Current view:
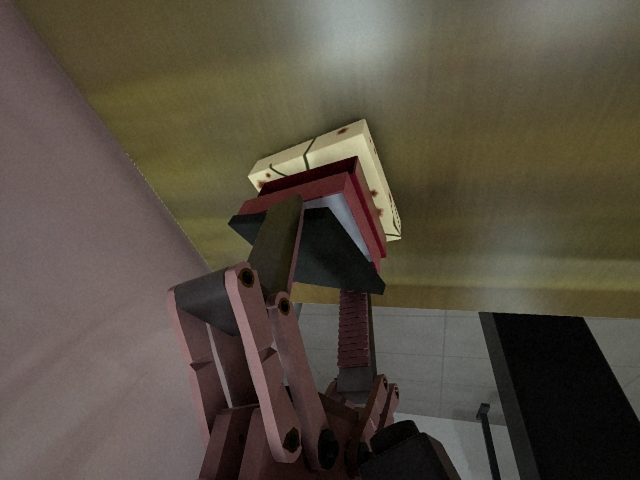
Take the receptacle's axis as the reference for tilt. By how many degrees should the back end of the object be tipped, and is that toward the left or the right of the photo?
9.6°, toward the right.
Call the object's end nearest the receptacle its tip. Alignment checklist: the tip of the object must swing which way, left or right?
left
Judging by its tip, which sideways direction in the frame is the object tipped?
Right
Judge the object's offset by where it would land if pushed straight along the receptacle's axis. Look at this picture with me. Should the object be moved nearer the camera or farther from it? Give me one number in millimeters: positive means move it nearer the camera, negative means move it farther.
-17.3 mm
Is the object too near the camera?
Yes
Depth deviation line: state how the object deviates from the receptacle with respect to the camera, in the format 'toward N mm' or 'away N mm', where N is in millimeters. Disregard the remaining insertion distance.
toward 17.3 mm
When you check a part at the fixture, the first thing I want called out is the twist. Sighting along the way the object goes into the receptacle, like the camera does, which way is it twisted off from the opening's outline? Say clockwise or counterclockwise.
counterclockwise
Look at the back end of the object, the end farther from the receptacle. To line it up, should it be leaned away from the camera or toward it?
Toward it
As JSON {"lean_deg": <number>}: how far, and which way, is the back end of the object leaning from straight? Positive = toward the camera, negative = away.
{"lean_deg": -16.1}
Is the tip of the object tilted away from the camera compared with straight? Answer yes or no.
no
